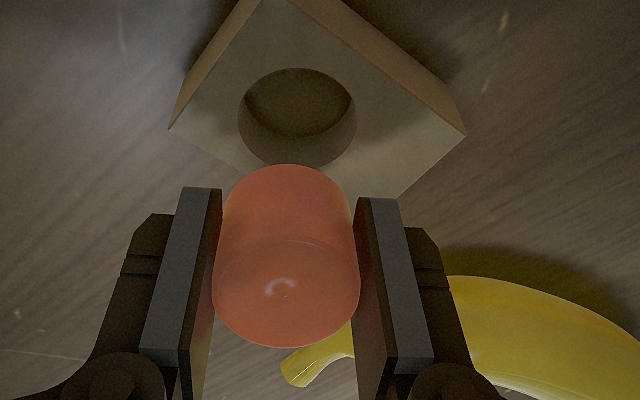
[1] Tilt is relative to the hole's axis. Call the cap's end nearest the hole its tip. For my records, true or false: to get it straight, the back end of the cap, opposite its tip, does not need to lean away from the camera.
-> False

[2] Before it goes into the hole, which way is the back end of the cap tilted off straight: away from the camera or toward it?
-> The back end is tilted 9.8° toward the camera.

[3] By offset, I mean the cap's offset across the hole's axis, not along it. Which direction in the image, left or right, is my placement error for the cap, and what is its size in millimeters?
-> Left, 1.9 mm

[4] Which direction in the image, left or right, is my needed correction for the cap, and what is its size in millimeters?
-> Right, 1.9 mm

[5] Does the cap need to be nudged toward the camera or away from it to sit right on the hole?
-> Toward it

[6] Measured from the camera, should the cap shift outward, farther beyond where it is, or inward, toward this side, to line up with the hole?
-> Inward
